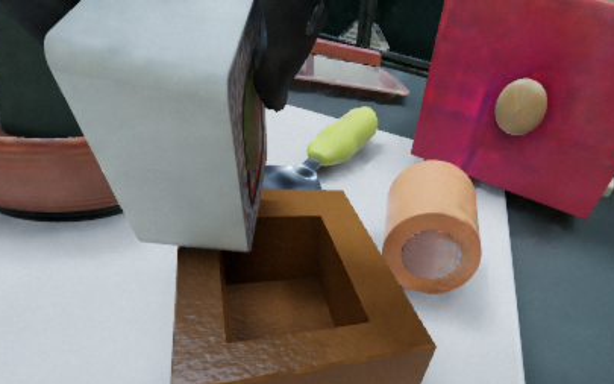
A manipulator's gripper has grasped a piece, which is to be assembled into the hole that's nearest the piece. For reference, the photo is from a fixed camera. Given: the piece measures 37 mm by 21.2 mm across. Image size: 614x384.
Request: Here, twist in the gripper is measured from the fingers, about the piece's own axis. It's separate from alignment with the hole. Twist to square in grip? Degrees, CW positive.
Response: -11°
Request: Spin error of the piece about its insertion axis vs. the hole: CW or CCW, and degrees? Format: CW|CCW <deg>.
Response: CW 14
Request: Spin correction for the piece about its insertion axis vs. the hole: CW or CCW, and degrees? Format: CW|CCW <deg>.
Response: CCW 14
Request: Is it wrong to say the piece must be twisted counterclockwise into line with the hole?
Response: No
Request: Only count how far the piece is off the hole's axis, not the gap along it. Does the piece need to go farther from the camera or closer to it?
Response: Closer to the camera, by 21 mm.
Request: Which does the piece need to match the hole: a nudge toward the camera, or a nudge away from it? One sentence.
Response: It needs a nudge toward the camera.
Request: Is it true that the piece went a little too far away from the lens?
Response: Yes
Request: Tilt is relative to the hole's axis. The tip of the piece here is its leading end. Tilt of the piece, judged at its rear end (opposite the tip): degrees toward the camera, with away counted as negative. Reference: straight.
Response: 15°
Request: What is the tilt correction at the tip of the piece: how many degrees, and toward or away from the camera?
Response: 15° toward the camera
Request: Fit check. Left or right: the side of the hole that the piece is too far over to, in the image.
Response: Left
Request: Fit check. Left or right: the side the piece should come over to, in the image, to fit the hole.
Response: Right
